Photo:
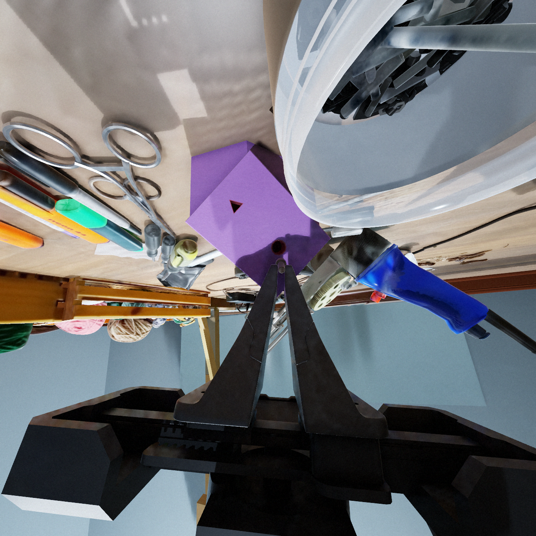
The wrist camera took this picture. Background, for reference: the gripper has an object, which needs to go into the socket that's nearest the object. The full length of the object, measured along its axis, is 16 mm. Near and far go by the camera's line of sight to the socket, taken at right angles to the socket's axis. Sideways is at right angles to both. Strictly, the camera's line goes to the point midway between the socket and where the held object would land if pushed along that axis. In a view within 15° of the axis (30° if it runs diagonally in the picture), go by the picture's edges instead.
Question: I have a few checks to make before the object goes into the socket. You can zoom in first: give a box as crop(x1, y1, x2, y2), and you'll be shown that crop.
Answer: crop(220, 190, 320, 290)
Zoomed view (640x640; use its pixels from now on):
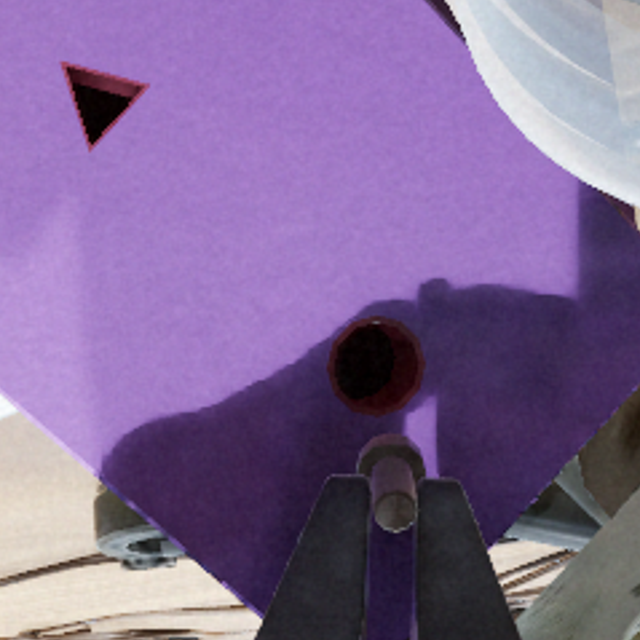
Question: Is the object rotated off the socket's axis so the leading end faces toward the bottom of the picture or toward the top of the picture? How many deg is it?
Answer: 11° up
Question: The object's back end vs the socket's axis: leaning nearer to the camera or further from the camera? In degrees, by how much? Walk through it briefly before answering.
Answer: Leading end at (390, 463)
10 mm back along its center line: (393, 491)
If it were straight, that would be at (418, 480)
The difference has a component of 16.5 px nearer to the camera
At about 10.3 px/mm, that's 16.5 / 10.3 = 1.6 mm
Its back end leans asin(1.6 / 10) = 9° that way, so its leading end points further from the camera
Answer: 9° nearer
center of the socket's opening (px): (376, 366)
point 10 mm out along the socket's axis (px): (401, 374)
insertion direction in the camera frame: [-0.19, -0.18, 0.96]
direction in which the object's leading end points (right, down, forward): [0.03, -0.28, 0.96]
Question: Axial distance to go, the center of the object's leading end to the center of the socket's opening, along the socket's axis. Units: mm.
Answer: Hard to tell from nearly end-on: probably 2 to 16 mm. A side view would help.
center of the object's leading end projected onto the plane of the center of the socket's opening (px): (365, 448)
